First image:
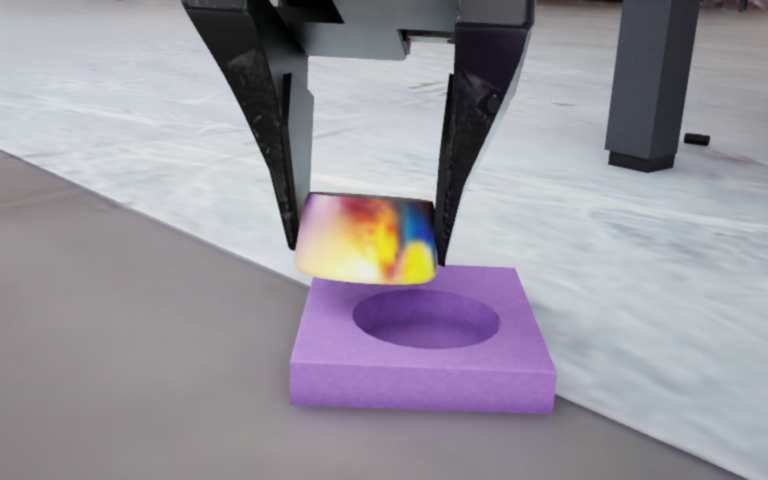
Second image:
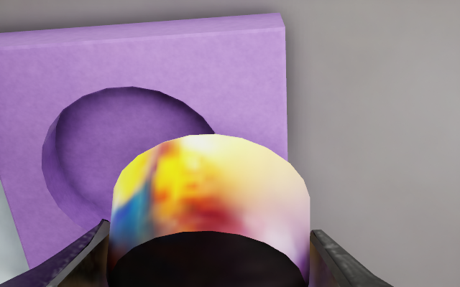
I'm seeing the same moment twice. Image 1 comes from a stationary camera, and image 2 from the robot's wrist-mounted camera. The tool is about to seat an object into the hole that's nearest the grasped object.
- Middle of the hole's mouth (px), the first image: [426, 316]
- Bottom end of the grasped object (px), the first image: [365, 273]
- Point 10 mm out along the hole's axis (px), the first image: [427, 292]
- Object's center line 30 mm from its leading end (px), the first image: [370, 196]
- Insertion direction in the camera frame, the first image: [-0.04, 0.95, 0.31]
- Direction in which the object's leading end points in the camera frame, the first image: [-0.07, 0.99, 0.09]
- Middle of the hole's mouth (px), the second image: [134, 172]
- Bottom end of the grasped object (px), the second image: [211, 202]
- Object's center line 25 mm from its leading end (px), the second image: [208, 276]
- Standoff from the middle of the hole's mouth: 15.8 mm
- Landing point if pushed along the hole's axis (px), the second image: [213, 174]
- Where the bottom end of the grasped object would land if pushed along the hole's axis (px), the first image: [363, 311]

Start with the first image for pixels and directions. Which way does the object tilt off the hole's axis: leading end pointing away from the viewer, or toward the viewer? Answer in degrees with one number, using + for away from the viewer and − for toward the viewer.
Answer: -13.1

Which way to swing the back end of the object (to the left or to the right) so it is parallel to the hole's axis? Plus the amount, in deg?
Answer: Left, 1.5°

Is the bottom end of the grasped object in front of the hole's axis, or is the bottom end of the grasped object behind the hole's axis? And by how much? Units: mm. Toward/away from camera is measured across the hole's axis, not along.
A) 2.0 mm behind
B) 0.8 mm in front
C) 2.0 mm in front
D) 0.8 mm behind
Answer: A

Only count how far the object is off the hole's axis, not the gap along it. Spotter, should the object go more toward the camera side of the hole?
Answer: Yes
